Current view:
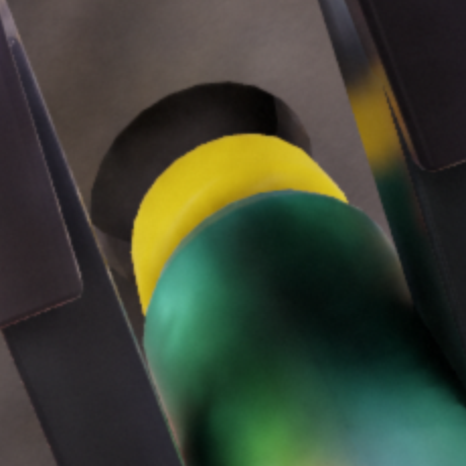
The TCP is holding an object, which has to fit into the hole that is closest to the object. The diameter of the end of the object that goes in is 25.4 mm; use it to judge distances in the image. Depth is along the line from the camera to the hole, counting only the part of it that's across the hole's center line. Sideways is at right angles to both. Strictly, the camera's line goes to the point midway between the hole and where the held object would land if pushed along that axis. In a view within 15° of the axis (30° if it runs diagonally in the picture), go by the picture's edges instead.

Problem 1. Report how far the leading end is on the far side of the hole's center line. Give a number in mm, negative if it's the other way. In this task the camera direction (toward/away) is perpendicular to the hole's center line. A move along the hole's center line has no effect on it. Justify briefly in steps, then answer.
Leading end at (224, 213), hole at (204, 191)
Gap along the axis ≈ 8.3 mm
Pushed straight in, it lands at (199, 177)
Its miss has a component of 14.0 px to the near side
Scale that way ≈ 6.94 px/mm
Offset = 14.0 / 6.94 = 2.0 mm
So: -2.0
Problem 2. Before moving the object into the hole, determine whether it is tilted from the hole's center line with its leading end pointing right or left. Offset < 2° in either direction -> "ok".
Right
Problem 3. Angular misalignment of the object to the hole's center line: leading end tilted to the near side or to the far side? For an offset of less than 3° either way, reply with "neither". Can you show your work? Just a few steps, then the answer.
If it were straight, the object would be seen about 38° from end-on
It's seen about 42° from end-on
Its back end leans 42 - 38 = 4° to the far side, so its leading end points to the near side
So: Near side
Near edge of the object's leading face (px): (178, 147)
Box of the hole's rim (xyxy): [90, 81, 313, 294]
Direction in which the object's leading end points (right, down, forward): [-0.36, -0.53, 0.77]
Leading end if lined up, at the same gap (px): (229, 227)
